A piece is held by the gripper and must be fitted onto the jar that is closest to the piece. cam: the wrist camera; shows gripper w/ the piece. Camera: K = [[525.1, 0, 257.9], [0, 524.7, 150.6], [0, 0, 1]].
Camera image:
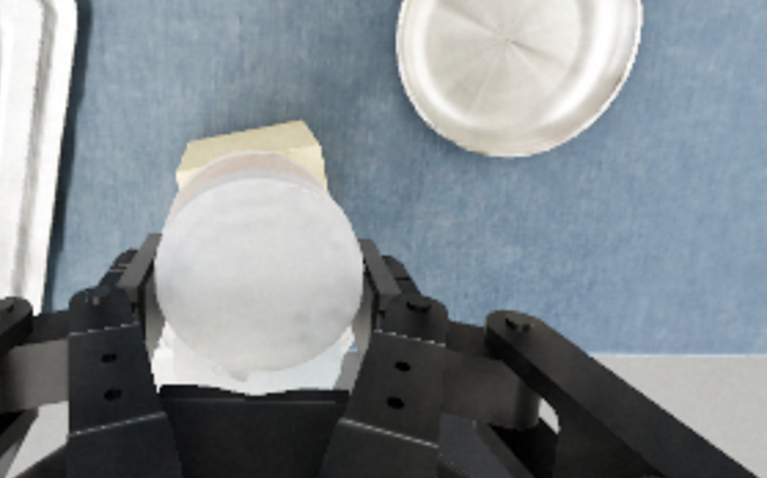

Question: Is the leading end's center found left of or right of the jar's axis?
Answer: right
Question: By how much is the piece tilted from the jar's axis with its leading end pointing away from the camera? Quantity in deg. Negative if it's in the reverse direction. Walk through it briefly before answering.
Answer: If it were straight, the piece would be seen about 26° from end-on
It's seen about 25° from end-on
Its rear end leans 26 - 25 = 1° closer to the camera, so its leading end points farther from the camera
So: 1
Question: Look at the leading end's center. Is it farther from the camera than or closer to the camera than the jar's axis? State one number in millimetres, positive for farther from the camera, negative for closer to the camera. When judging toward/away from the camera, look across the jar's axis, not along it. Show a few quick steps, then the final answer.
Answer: Leading end at (259, 263), jar at (257, 358)
Gap along the axis ≈ 2.3 mm
Pushed straight on, it lands at (258, 259)
Its miss has a component of 98.0 px closer to the camera
Scale that way ≈ 3.27 px/mm
Offset = 98.0 / 3.27 = 30.0 mm
So: -30.0
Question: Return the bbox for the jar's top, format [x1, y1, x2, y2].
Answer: [171, 279, 343, 430]
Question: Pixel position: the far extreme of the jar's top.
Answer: (263, 430)
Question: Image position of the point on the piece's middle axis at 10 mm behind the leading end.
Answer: (258, 280)
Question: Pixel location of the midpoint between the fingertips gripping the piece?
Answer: (259, 271)
